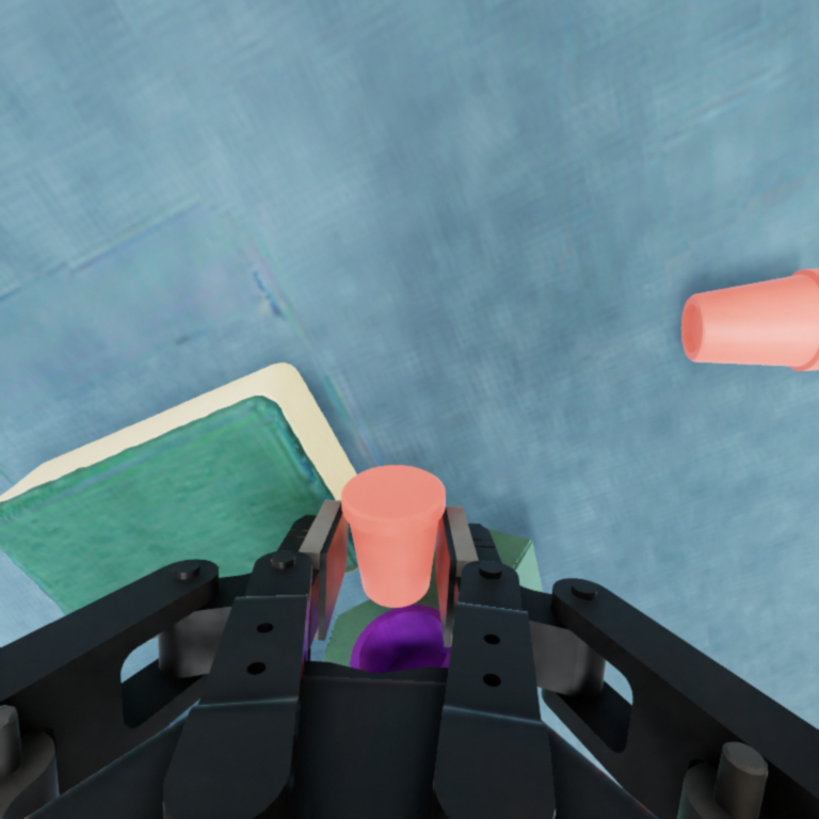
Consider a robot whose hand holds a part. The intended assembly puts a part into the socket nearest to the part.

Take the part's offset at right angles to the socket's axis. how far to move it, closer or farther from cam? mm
closer, 11 mm
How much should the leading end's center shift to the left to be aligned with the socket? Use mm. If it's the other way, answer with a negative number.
5
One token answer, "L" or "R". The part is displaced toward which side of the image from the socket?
R
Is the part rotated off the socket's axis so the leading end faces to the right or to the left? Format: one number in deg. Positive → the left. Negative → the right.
14
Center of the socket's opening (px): (403, 649)
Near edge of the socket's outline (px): (417, 687)
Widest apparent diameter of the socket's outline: 95 px
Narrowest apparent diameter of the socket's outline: 75 px
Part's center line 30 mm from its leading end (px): (393, 501)
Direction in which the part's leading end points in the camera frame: [0.01, 0.92, 0.40]
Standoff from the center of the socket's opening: 14 mm
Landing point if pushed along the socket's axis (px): (408, 616)
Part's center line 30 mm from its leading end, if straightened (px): (367, 506)
